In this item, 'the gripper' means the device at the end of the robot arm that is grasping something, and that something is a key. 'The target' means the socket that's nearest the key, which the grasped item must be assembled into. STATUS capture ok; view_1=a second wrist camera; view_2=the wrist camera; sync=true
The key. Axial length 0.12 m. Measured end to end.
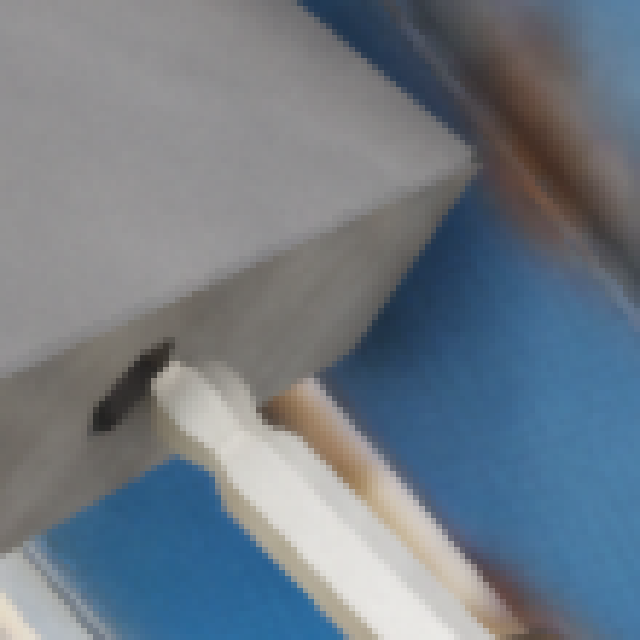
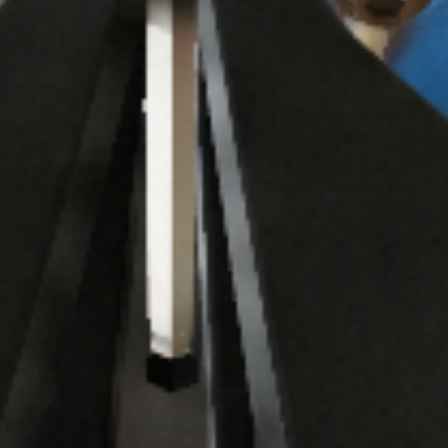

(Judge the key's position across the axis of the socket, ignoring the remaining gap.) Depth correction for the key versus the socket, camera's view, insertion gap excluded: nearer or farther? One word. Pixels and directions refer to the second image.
nearer
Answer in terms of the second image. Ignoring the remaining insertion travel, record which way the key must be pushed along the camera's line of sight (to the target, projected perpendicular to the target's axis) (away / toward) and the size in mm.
Toward, 3 mm
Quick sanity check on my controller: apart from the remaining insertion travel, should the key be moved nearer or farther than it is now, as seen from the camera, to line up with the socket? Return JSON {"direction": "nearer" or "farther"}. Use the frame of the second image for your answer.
{"direction": "nearer"}
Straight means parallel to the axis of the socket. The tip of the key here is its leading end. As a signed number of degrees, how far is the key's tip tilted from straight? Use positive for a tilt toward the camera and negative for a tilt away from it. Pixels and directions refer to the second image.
-9°
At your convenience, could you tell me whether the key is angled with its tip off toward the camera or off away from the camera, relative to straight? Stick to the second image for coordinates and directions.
Away
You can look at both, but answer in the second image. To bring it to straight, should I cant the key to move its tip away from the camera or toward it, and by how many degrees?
Tip toward the camera, 9°
